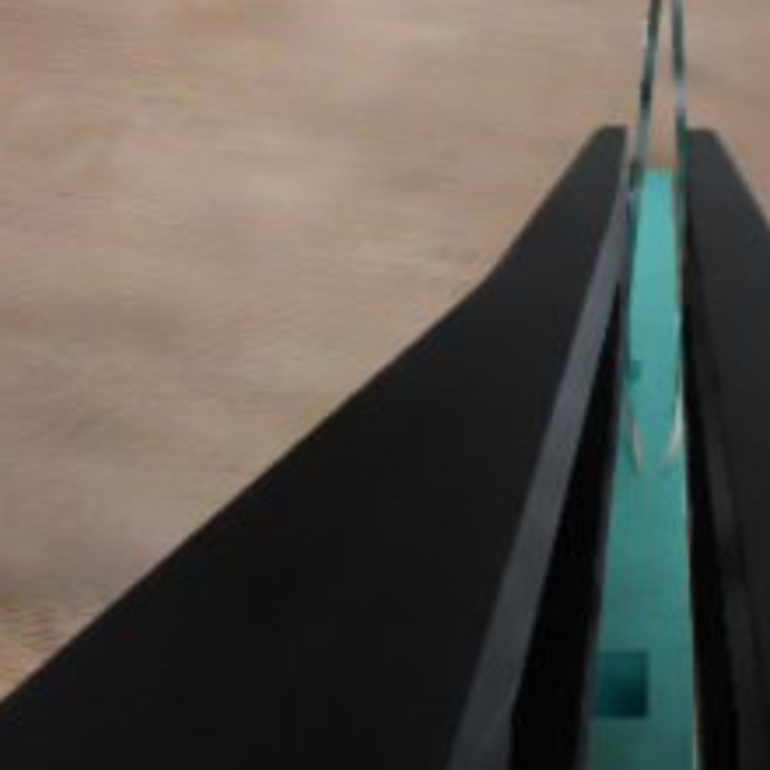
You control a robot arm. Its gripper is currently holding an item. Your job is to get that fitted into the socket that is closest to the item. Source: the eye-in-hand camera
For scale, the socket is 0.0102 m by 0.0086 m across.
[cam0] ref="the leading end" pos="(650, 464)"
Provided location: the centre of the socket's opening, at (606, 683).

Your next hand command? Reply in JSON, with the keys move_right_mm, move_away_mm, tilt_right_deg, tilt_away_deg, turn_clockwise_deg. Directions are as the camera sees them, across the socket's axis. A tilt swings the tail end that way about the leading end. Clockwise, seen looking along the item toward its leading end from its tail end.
{"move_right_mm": -4.1, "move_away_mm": -1.8, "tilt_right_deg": 1, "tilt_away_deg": 11, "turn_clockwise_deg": 0}
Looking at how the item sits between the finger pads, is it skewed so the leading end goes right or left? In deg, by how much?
Left, 1.1 deg
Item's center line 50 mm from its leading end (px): (660, 109)
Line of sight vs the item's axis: 36.9 deg
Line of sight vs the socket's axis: 40.1 deg
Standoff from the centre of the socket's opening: 29 mm
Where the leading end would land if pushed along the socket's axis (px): (641, 669)
